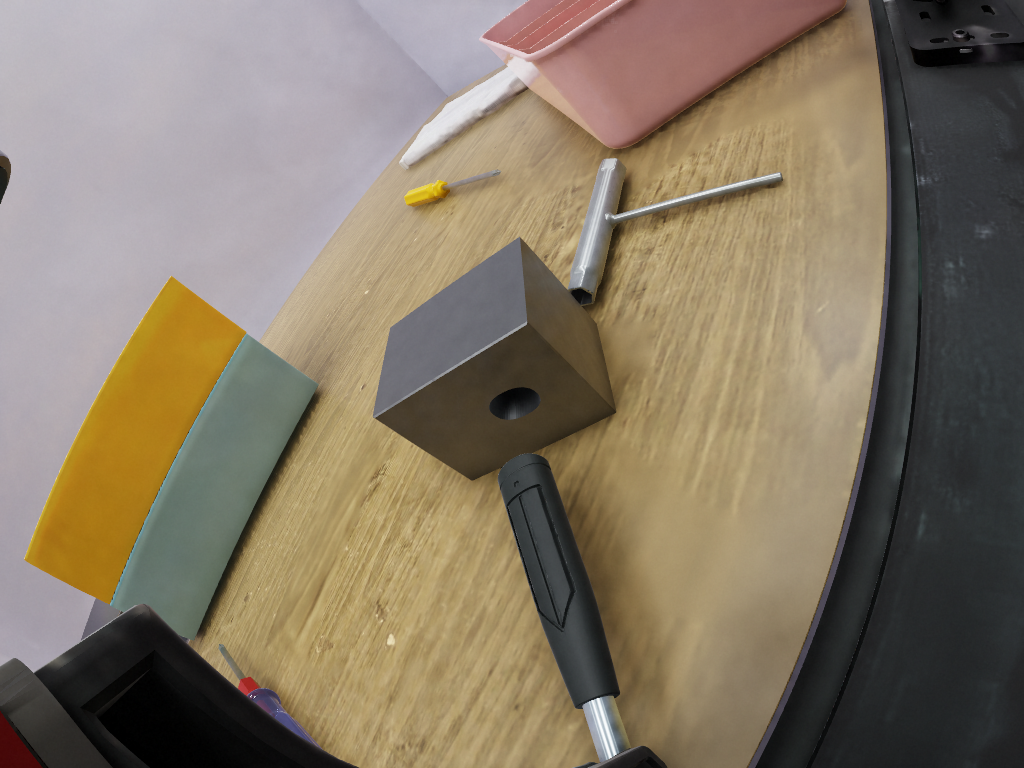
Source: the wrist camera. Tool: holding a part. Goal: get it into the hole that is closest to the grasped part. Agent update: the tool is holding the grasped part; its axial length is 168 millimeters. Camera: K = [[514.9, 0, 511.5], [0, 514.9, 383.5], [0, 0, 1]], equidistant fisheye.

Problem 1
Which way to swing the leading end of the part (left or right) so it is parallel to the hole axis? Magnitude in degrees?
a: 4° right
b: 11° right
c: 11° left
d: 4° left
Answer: b
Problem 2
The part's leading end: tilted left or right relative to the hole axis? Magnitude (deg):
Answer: 11° left
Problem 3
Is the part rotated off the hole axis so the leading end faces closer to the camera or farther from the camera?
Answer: farther
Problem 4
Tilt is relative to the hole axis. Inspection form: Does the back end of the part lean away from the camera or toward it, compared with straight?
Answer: The back end leans 6° toward the camera.
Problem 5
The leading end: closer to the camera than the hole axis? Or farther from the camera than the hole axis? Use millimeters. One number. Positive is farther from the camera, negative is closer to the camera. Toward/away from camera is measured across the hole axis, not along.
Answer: 6.6
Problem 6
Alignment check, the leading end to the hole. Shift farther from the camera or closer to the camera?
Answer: closer
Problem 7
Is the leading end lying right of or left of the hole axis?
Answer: right
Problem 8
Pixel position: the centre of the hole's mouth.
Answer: [514, 404]
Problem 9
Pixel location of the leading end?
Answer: [521, 467]
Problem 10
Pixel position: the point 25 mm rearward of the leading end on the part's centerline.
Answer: [540, 526]
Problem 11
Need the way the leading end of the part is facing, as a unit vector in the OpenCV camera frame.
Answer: [-0.22, -0.63, 0.74]
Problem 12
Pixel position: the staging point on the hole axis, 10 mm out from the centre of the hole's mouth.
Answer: [515, 425]
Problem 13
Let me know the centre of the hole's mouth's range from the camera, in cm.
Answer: 18.4 cm
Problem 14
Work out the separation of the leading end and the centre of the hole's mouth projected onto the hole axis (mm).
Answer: 22.9
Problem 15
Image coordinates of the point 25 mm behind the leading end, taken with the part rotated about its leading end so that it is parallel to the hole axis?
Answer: [525, 532]
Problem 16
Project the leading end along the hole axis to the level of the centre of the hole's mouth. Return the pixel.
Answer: [519, 415]
